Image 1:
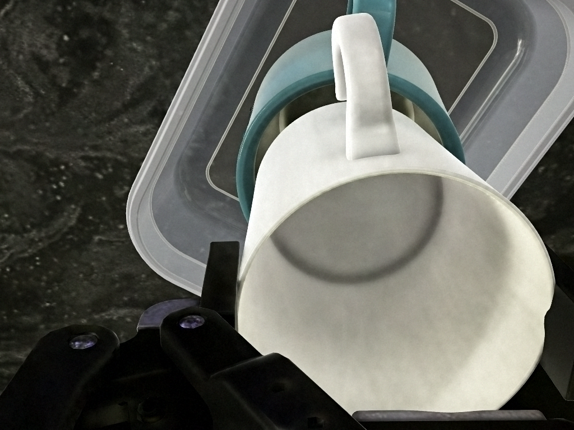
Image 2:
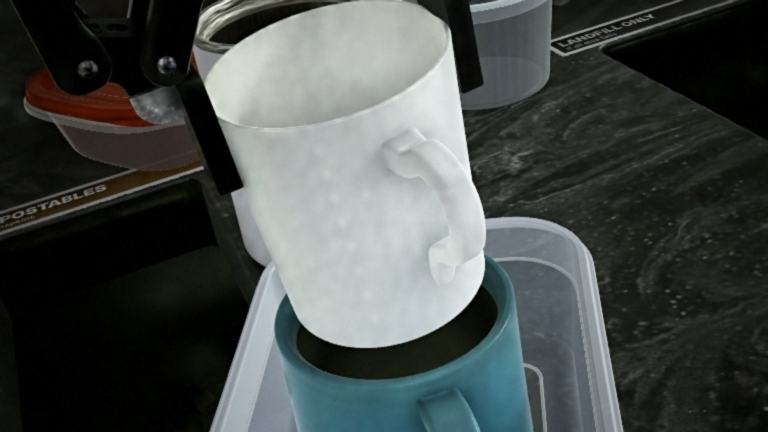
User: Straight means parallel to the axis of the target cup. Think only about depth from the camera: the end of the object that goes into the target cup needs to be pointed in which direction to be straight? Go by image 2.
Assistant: Toward the camera
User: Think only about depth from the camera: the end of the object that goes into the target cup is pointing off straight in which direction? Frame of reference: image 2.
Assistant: Away from the camera
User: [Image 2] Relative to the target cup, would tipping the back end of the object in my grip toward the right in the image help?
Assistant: Yes
